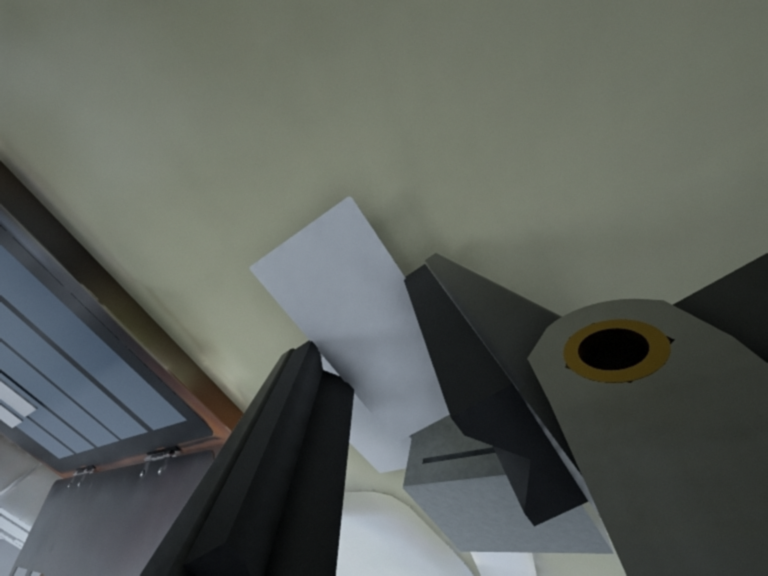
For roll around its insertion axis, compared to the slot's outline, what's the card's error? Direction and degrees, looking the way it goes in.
Counterclockwise 19°

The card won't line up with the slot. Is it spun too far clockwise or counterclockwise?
It's spun 19° too far counterclockwise.

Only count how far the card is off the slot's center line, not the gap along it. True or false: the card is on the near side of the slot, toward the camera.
False

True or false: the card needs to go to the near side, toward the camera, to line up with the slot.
True

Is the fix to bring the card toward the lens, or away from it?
Toward the lens, 2.5 mm.
